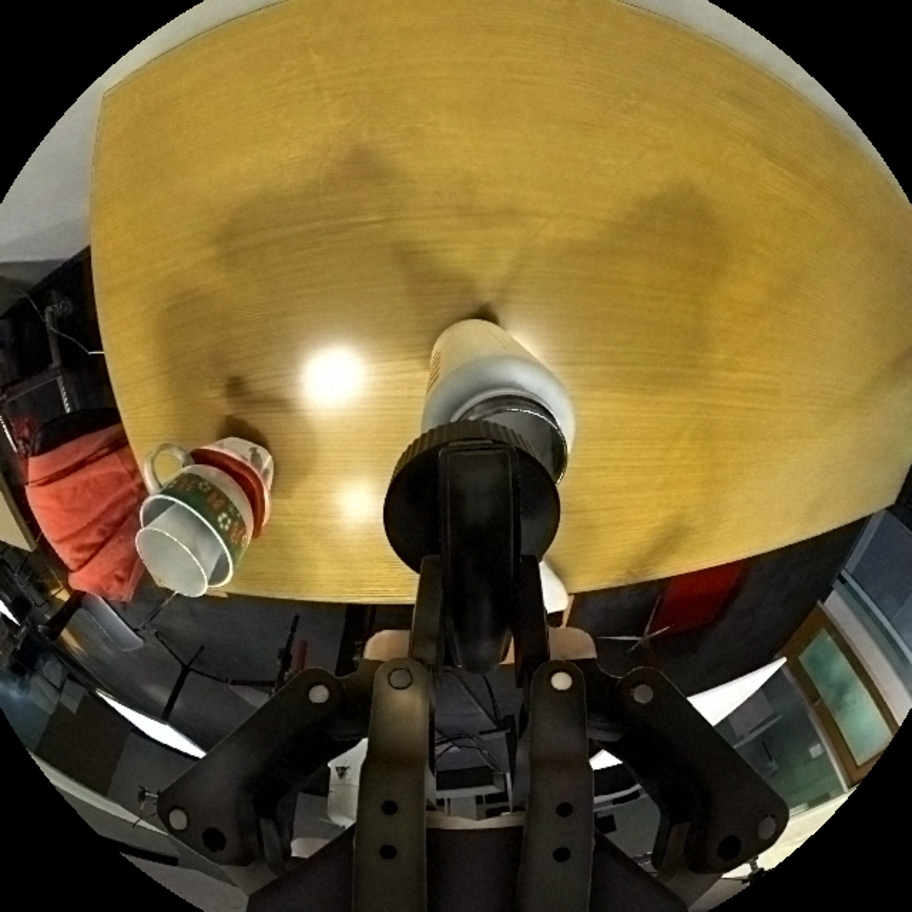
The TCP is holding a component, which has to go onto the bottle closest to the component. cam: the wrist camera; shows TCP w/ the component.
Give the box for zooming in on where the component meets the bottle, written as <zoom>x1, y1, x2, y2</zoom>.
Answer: <zoom>230, 280, 610, 660</zoom>
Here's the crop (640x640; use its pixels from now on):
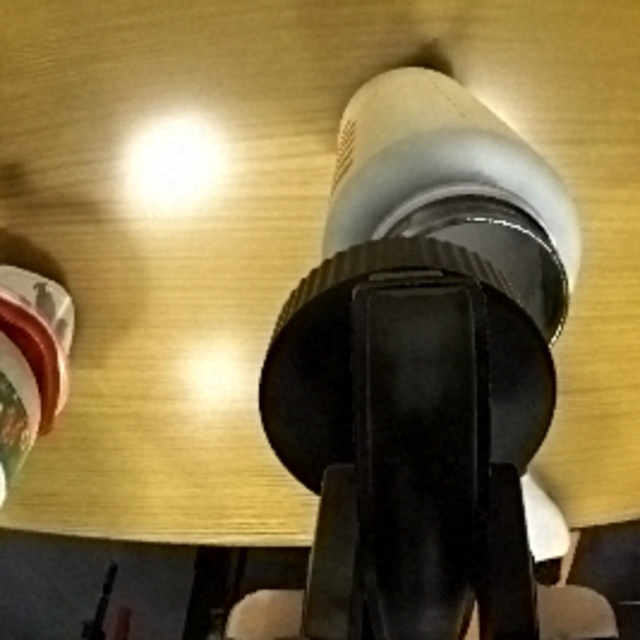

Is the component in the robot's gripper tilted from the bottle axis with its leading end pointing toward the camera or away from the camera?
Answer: away

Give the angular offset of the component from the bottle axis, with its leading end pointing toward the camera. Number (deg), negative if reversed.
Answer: -4
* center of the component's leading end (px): (404, 361)
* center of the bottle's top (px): (472, 312)
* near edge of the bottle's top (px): (453, 218)
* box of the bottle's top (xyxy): [371, 216, 570, 393]
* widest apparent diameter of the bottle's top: 203 px
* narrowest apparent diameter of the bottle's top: 175 px
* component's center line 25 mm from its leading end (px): (410, 418)
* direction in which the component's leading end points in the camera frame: [-0.02, -0.40, 0.91]
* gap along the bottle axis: 21 mm
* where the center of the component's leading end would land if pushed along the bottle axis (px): (399, 321)
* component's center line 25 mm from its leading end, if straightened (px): (412, 424)
